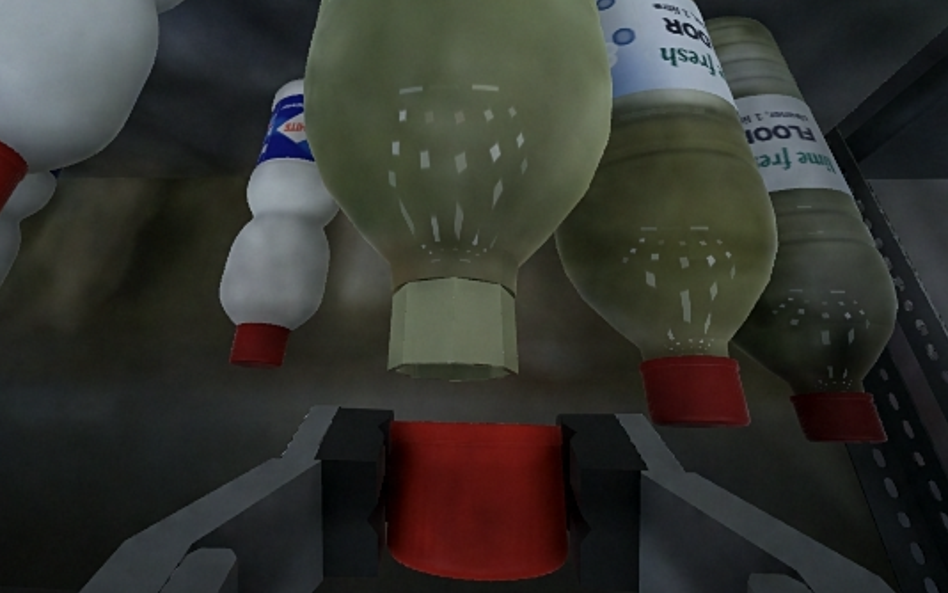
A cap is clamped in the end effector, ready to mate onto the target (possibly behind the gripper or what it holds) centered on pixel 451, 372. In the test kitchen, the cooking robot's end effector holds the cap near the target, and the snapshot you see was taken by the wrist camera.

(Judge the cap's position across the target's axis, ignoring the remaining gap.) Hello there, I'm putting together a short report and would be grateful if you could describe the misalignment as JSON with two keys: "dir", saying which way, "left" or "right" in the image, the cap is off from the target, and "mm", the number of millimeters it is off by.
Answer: {"dir": "right", "mm": 4}
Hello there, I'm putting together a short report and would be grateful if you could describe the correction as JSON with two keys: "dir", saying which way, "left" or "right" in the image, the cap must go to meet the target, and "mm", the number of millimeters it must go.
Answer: {"dir": "left", "mm": 4}
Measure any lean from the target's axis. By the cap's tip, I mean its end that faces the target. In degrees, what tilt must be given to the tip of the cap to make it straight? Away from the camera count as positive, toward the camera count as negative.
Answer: +3.1°
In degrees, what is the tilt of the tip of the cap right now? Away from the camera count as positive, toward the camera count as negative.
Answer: -3.1°
